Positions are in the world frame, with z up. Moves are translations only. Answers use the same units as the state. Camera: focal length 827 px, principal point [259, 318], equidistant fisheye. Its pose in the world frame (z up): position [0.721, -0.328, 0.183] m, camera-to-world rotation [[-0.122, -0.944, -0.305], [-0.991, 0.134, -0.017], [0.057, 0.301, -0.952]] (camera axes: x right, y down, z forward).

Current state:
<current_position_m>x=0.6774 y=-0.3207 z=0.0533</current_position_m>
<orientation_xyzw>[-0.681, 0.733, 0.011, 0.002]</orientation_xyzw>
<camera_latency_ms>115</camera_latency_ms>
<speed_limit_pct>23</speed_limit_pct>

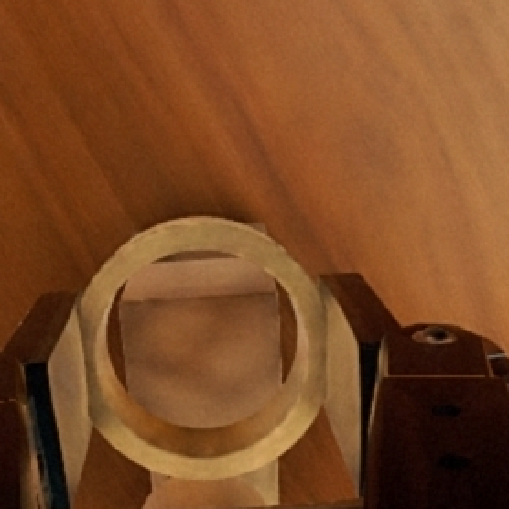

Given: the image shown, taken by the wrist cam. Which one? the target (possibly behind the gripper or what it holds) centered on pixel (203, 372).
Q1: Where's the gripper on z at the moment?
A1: 0.0533 m
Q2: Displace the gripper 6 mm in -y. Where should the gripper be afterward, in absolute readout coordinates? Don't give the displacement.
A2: x=0.6774 y=-0.3267 z=0.0533
